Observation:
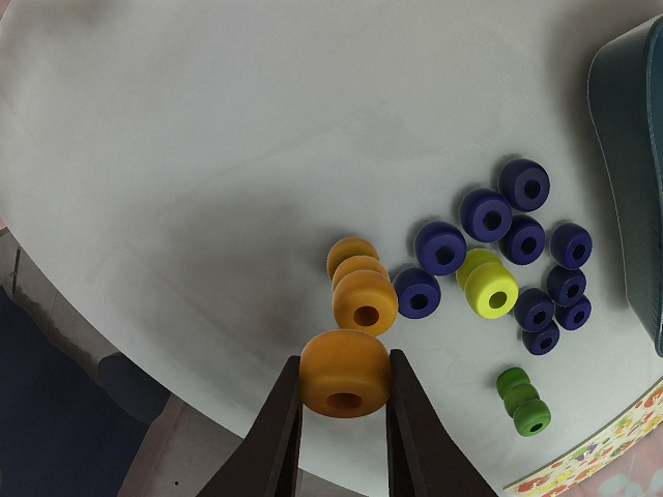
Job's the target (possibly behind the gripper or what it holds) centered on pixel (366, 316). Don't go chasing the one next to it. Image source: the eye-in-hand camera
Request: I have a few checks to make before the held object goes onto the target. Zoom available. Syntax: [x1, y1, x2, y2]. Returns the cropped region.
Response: [250, 190, 490, 430]
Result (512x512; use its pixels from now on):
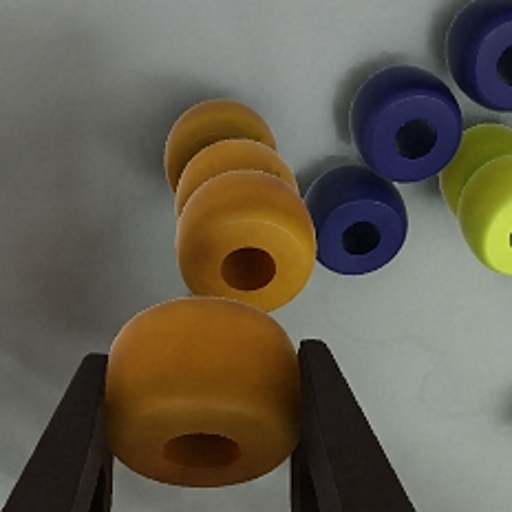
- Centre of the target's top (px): (248, 270)
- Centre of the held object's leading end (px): (203, 345)
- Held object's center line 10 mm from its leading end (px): (202, 401)
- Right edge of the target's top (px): (312, 266)
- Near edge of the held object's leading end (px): (197, 289)
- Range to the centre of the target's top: 13.2 cm
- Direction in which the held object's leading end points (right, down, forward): [0.04, -0.56, 0.83]
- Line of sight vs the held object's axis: 52.8°
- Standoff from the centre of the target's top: 30.0 mm
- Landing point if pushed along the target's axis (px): (203, 236)
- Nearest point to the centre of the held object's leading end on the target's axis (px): (257, 382)

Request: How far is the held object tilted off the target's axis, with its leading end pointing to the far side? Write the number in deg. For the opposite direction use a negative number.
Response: -9.8

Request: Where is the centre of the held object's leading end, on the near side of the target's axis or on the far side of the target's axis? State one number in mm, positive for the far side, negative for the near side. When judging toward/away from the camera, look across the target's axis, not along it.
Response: -8.6

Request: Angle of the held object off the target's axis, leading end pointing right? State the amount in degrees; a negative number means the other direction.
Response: 1.1
